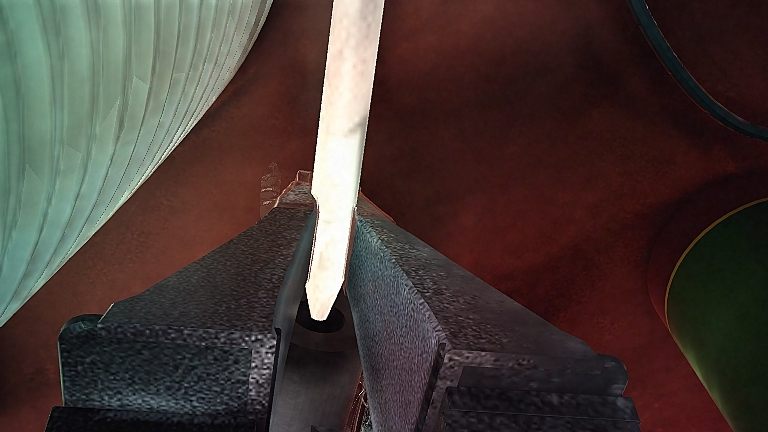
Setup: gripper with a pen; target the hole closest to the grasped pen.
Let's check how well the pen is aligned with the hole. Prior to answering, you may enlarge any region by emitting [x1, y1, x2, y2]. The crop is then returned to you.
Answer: [160, 130, 420, 390]
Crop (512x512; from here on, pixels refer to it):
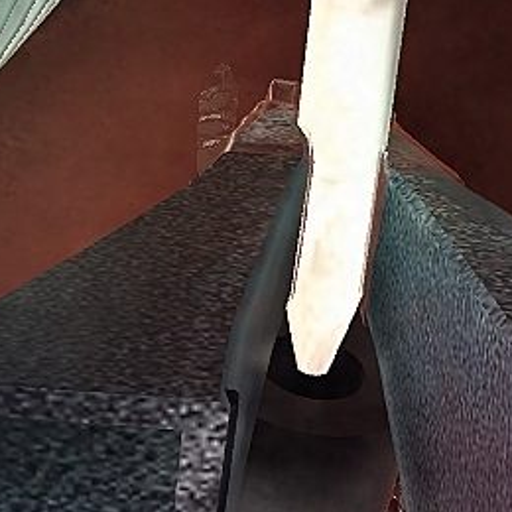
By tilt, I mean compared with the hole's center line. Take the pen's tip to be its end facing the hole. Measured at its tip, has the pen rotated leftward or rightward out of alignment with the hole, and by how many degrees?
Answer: Rightward, 6°
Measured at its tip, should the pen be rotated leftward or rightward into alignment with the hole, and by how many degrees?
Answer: Leftward, 6°
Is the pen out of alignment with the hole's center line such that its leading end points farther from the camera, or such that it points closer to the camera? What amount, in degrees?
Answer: 7° closer
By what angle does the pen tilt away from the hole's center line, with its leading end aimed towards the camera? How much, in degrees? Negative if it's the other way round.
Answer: +7
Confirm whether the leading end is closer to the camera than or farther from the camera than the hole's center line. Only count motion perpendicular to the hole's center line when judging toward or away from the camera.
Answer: Closer
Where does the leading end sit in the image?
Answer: (312, 367)
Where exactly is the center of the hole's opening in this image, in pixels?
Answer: (311, 366)
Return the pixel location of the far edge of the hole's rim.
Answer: (319, 337)
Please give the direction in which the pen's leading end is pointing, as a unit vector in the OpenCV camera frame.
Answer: [-0.14, 0.93, 0.34]
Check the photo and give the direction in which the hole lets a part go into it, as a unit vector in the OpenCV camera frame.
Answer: [-0.24, 0.86, 0.44]
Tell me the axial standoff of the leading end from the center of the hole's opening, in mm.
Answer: 3.3
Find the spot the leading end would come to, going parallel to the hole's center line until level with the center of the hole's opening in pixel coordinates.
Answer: (306, 391)
